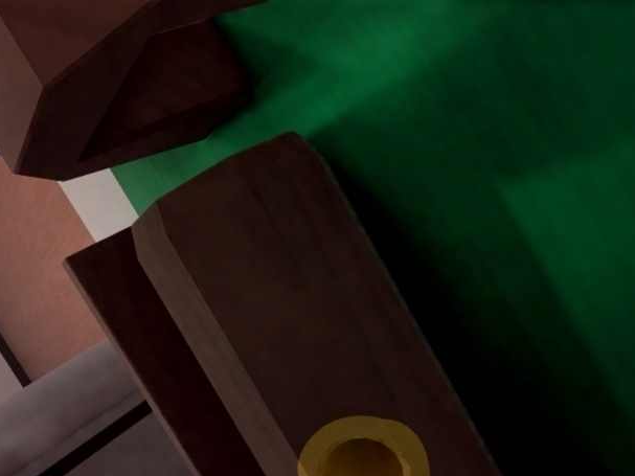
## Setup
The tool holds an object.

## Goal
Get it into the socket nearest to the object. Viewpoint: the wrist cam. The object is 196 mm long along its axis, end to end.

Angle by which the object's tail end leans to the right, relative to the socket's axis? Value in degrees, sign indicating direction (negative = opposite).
-1
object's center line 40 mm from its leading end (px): [380, 457]
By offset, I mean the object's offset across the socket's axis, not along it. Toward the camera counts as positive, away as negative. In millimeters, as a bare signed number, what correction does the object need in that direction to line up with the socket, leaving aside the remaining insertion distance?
9
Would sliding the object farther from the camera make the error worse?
Yes
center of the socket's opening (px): [215, 69]
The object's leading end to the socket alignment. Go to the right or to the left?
right
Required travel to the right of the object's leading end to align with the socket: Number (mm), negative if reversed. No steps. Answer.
+6
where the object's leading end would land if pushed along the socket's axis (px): [180, 112]
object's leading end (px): [218, 177]
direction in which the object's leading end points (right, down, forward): [-0.49, -0.87, -0.06]
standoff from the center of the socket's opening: 9 mm
